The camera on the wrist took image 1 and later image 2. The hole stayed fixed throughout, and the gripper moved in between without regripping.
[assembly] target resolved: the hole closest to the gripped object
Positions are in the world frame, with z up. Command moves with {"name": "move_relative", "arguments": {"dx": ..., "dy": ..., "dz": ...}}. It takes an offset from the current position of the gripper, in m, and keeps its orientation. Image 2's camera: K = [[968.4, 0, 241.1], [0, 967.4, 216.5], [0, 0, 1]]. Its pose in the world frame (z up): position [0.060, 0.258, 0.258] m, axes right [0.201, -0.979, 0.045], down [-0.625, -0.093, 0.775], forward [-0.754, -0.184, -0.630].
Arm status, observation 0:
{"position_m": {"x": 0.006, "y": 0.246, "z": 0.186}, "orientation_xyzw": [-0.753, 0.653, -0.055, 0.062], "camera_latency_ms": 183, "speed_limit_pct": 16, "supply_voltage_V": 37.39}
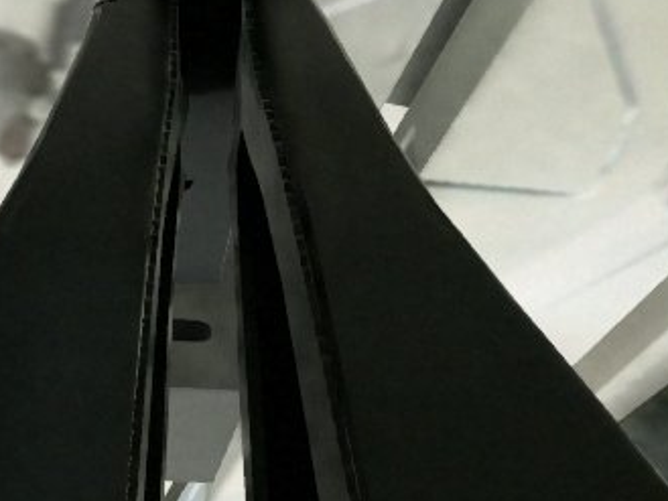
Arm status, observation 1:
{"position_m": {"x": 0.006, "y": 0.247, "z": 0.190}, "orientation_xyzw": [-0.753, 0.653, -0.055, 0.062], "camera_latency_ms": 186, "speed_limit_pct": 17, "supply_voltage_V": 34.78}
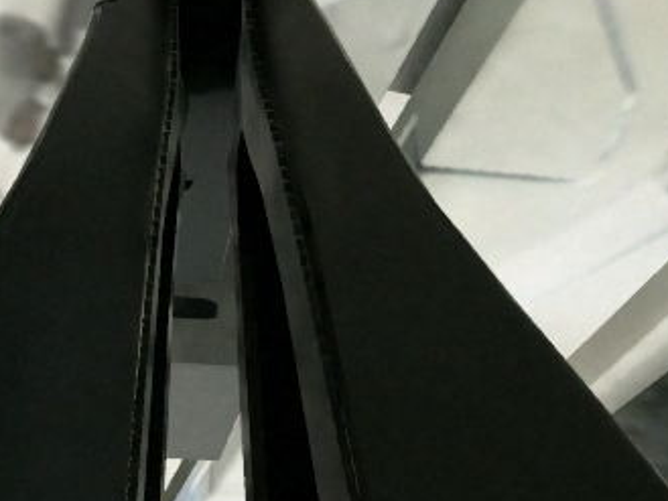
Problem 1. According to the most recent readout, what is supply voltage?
34.78 V
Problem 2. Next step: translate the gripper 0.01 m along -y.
{"name": "move_relative", "arguments": {"dx": 0.000, "dy": -0.010, "dz": 0.000}}
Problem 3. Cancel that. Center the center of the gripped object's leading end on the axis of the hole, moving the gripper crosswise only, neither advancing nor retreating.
{"name": "move_relative", "arguments": {"dx": 0.000, "dy": 0.000, "dz": 0.000}}
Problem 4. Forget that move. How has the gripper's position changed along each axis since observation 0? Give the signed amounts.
{"x": 0.000, "y": 0.001, "z": 0.004}
